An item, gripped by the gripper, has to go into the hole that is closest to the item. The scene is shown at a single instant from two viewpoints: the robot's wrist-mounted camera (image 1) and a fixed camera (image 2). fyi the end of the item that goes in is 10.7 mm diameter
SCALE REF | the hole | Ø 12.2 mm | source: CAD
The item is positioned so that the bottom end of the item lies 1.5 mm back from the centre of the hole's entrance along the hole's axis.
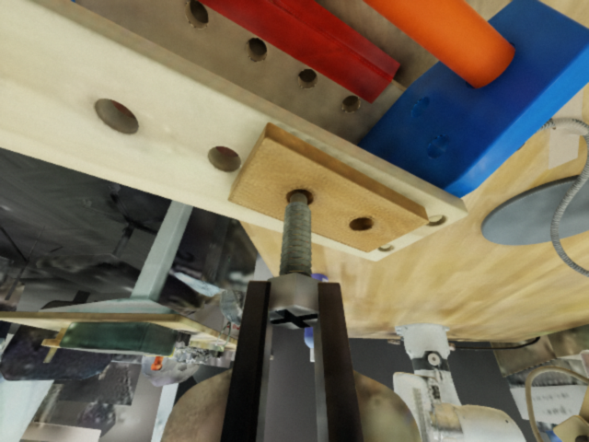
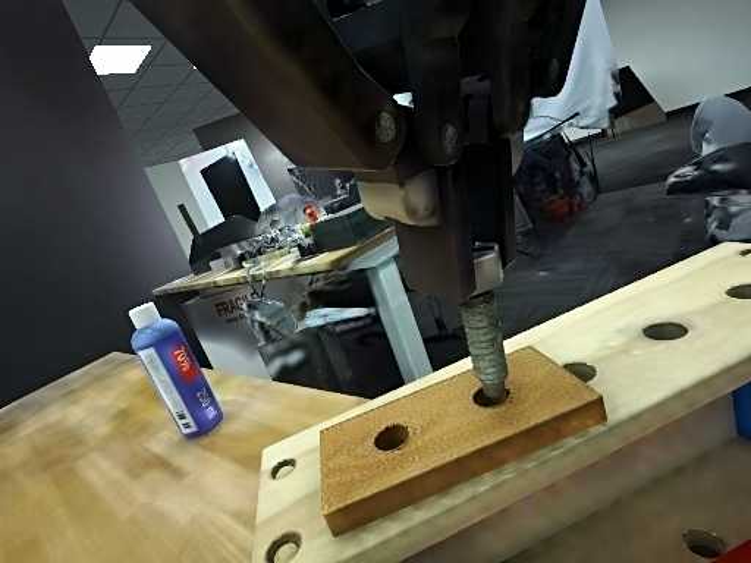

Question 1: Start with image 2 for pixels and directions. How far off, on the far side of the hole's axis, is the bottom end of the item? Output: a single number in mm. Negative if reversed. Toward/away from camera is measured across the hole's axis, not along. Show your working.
Image 2: leading end at (494, 391), hole at (490, 395)
Image 1: leading end at (298, 198), hole at (300, 198)
Let g be the gap along the axis, d the offset away from image 2's camera, and s the offset to the right in image 2
s ≈ 1.7 mm
In image 2 it looks 0.8 mm out along the axis: 0.83 g + 0.56 d = 0.8
In image 1 it looks -0.6 mm across the axis (right is positive): -0.72 d - 0.69 s = -0.6
Solving: g = 1.5 mm, d = -0.8 mm
Final answer: -0.8
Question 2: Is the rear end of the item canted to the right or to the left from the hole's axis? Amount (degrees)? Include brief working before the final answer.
Leading end at (494, 391)
30 mm back along its center line: (479, 314)
If it were straight, that would be at (470, 312)
The difference has a component of 7.7 px to the right
At about 3.24 px/mm, that's 7.7 / 3.24 = 2.4 mm
Its rear end leans asin(2.4 / 30) = 5° that way, so its leading end points to the left
Final answer: right, 5°
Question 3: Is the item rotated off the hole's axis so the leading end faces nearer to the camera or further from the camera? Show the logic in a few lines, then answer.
Leading end at (494, 391)
30 mm back along its center line: (479, 314)
If it were straight, that would be at (470, 312)
The difference has a component of 3.3 px nearer to the camera
At about 1.27 px/mm, that's 3.3 / 1.27 = 2.6 mm
Its rear end leans asin(2.6 / 30) = 5° that way, so its leading end points further from the camera
Final answer: further
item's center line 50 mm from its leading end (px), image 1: (293, 315)
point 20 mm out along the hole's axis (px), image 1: (298, 237)
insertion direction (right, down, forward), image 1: [0.05, -0.83, 0.56]
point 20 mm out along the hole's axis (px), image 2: (474, 344)
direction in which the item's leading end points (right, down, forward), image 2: [0.27, 0.90, 0.35]
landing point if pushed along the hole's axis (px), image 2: (496, 395)
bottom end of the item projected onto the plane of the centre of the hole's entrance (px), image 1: (298, 196)
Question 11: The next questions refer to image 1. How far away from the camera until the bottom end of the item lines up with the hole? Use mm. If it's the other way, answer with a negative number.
1.8
